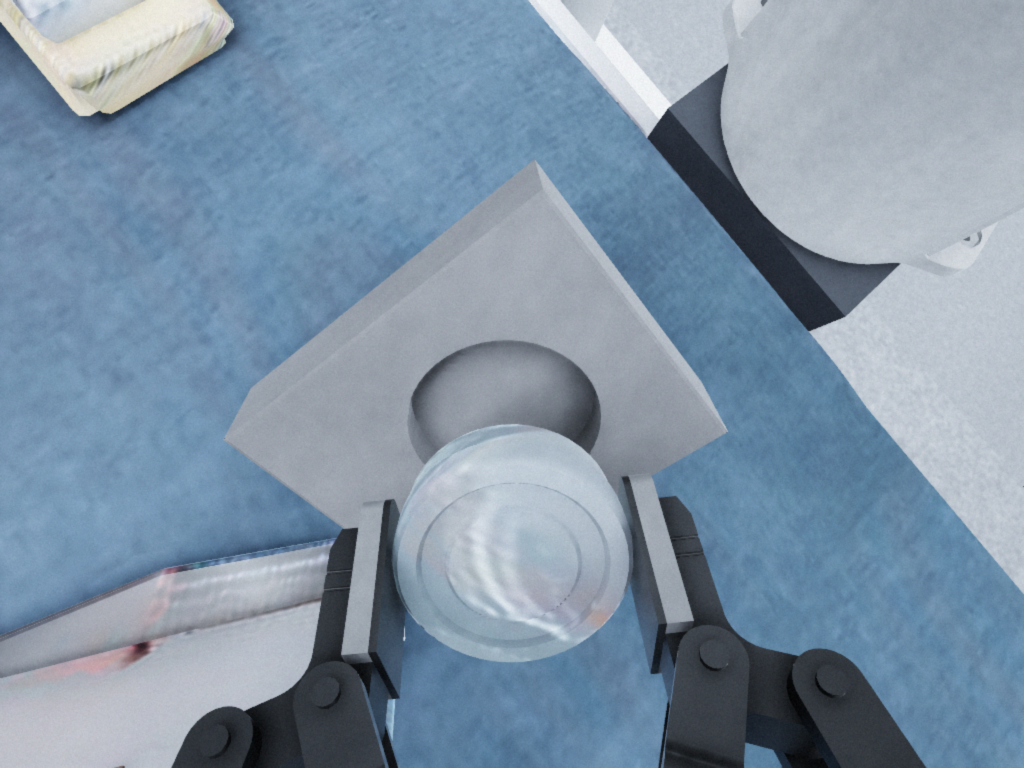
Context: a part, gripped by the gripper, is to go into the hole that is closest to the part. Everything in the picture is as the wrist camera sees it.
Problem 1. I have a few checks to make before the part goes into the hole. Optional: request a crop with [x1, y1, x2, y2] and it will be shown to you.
[230, 290, 670, 730]
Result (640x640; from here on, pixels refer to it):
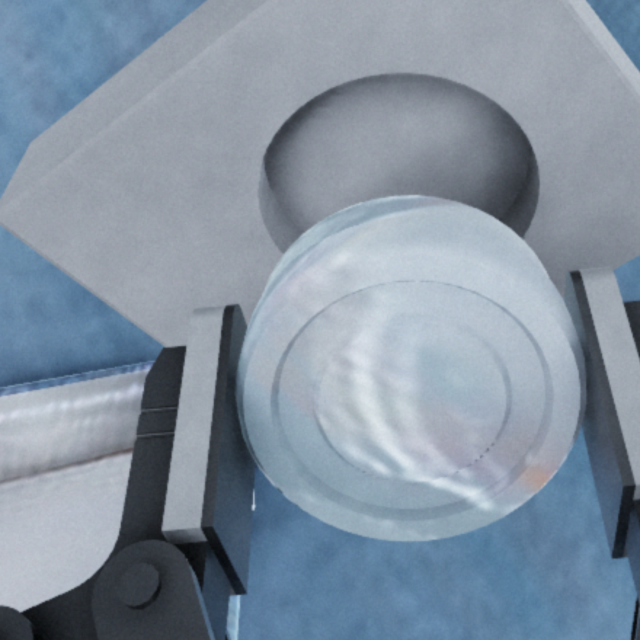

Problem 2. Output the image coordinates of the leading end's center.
(408, 328)

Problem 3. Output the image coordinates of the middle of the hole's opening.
(399, 196)

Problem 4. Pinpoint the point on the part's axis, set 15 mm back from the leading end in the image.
(411, 379)

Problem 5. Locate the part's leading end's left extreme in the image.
(261, 337)

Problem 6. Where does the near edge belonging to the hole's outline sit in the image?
(392, 73)

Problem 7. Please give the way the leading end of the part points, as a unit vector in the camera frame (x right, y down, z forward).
[-0.03, -0.33, 0.94]

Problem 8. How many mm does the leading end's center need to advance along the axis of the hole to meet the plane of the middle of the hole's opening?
37.2 mm

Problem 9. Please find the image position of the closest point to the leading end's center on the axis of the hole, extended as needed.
(406, 326)

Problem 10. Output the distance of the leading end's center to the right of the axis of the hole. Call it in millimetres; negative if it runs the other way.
+0.3

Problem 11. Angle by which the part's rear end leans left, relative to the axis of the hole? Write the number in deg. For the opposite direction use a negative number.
+0.2

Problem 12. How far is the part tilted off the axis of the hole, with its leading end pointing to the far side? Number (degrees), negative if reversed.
+13.9

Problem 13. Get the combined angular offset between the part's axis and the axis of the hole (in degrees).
13.9
